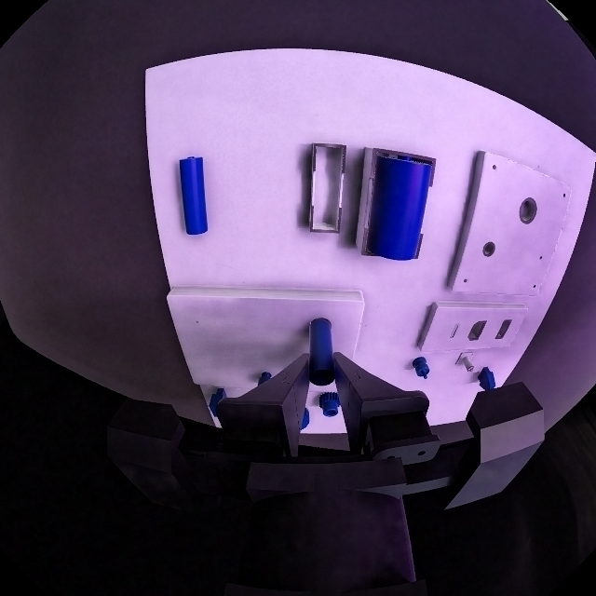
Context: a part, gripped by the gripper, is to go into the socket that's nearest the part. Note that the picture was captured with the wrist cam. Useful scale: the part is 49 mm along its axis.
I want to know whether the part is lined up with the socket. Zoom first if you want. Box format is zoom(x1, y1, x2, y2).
zoom(290, 300, 390, 400)
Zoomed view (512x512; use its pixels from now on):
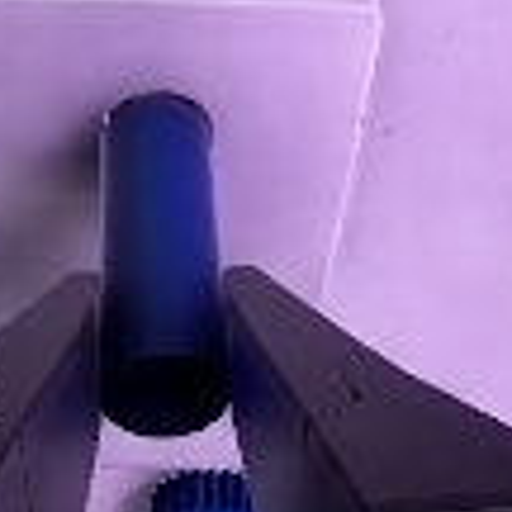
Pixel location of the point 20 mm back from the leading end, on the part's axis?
(159, 233)
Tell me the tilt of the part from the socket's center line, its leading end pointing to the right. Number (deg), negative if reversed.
1
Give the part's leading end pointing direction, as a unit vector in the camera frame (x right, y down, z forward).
[0.03, -0.55, 0.83]
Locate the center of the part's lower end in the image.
(155, 137)
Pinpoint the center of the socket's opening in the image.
(156, 137)
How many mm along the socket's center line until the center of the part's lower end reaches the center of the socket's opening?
3.7 mm
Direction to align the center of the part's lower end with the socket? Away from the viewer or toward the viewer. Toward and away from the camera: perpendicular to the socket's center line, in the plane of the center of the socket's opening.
Away
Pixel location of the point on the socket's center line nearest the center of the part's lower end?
(158, 153)
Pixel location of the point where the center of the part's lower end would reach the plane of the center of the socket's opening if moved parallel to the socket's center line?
(153, 121)
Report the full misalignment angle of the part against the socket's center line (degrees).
1
